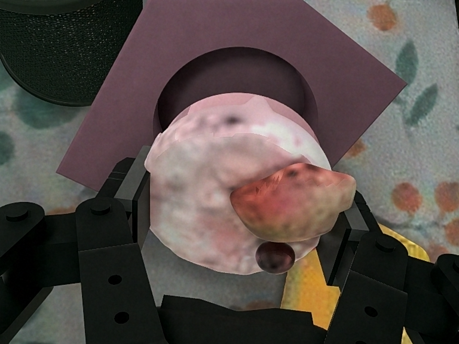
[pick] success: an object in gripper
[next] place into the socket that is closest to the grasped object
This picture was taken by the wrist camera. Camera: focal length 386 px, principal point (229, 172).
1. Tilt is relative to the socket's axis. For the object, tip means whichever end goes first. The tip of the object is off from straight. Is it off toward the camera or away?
toward

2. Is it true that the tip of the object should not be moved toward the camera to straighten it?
Yes

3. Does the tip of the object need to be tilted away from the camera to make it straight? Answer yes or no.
yes

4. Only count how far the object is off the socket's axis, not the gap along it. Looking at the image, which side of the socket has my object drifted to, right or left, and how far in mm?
Left, 1.3 mm

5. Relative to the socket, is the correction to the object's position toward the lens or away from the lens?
Toward the lens

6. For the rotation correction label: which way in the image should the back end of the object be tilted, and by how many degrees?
Right, 11°

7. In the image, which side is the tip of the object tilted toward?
Right

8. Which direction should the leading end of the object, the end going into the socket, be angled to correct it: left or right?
left
